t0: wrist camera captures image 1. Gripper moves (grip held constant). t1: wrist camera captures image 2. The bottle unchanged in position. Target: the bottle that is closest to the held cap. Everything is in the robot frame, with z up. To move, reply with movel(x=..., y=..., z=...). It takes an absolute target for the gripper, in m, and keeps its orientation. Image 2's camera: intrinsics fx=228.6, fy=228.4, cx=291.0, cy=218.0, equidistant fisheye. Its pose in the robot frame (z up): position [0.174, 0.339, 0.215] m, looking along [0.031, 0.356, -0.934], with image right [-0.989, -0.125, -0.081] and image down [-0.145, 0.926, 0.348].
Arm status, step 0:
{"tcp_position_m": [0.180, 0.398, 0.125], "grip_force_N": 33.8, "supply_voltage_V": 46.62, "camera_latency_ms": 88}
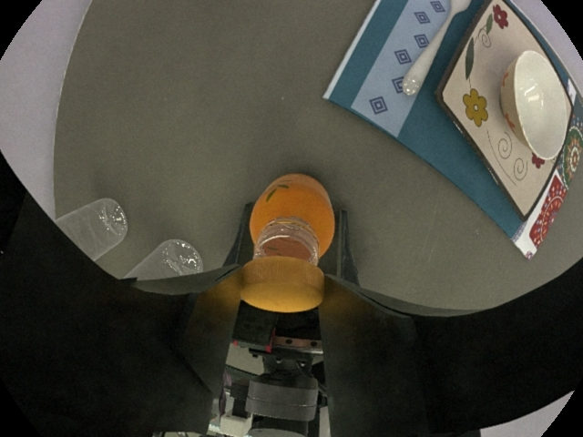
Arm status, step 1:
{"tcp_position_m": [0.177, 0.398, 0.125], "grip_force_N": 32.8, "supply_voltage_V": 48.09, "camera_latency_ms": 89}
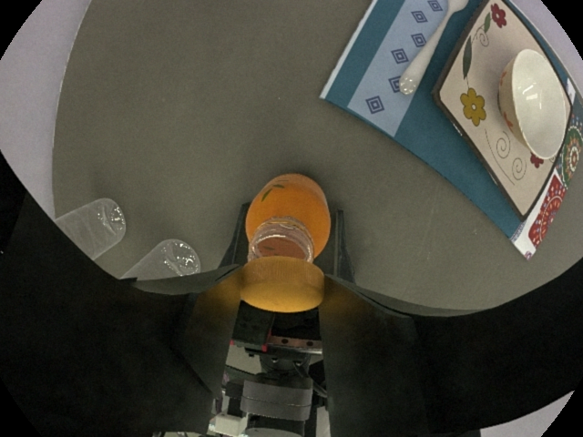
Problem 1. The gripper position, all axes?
[0.177, 0.398, 0.125]

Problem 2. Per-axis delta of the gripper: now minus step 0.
[-0.003, 0.000, 0.000]

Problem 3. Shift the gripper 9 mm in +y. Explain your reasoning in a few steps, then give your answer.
Now at [0.177, 0.398, 0.125]
Move by [0.000, 0.009, 0.000]
x: 0.177 + 0.000 = 0.177
y: 0.398 + 0.009 = 0.407
z: 0.125 + 0.000 = 0.125
=> movel(x=0.177, y=0.407, z=0.125)
